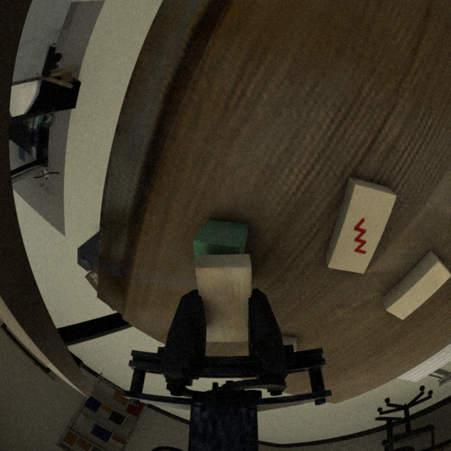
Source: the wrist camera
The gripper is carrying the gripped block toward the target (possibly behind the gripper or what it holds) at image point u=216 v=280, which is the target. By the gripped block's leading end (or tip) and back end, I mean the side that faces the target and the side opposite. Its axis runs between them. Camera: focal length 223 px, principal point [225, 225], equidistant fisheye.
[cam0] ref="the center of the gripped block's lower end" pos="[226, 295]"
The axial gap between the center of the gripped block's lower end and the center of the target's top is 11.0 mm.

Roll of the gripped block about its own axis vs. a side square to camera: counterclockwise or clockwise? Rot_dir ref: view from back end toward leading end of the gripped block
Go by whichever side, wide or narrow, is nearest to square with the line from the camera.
Counterclockwise

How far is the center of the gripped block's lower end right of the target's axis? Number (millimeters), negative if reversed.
9.6

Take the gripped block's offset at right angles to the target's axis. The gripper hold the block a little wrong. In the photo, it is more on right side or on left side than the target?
Right side

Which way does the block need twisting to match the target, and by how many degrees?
Clockwise, 4°

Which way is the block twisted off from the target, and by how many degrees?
Counterclockwise, 4°

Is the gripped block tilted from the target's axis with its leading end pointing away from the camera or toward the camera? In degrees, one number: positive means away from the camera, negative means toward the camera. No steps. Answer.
12

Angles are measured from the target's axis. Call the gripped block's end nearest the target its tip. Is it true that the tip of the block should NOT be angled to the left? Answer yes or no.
yes

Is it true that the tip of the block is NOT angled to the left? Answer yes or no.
no

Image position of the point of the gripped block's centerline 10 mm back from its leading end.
[226, 305]

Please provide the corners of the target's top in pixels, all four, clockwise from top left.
[191, 240], [240, 247], [237, 312], [199, 304]

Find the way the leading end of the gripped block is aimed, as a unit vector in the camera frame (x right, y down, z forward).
[0.02, -0.35, 0.94]

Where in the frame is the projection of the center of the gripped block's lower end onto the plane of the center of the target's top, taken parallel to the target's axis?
[231, 283]

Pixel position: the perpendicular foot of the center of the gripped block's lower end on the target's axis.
[212, 291]

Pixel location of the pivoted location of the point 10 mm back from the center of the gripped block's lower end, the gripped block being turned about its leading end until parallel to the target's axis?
[222, 306]
